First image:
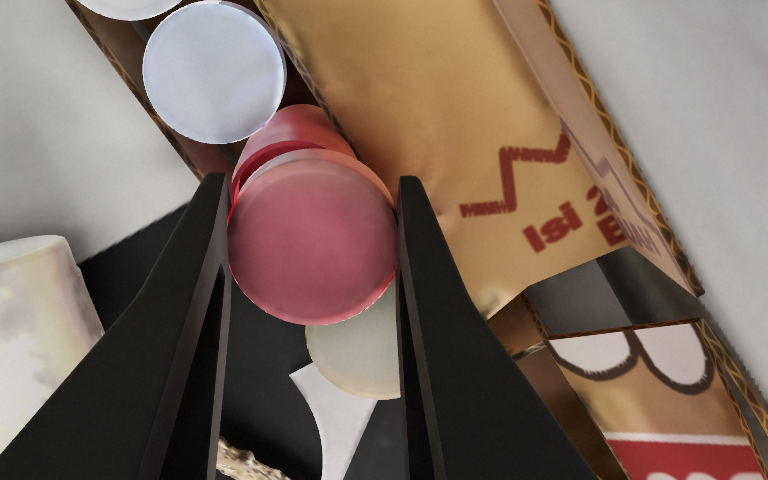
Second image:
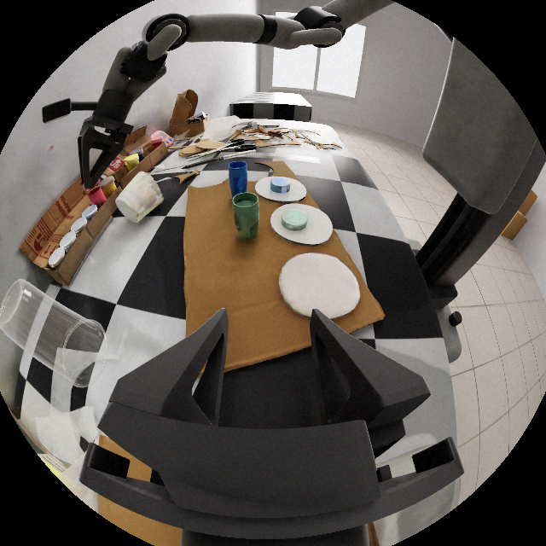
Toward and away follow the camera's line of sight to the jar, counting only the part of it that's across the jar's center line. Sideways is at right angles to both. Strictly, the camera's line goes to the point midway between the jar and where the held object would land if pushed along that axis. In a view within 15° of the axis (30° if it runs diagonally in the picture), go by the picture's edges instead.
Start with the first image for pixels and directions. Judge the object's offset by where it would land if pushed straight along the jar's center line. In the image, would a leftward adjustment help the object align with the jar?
Yes

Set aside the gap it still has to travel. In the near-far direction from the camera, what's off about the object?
It's too far from the camera.

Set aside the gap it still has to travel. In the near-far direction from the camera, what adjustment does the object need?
Move it nearer the camera.

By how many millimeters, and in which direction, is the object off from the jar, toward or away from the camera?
1.7 mm away from the camera
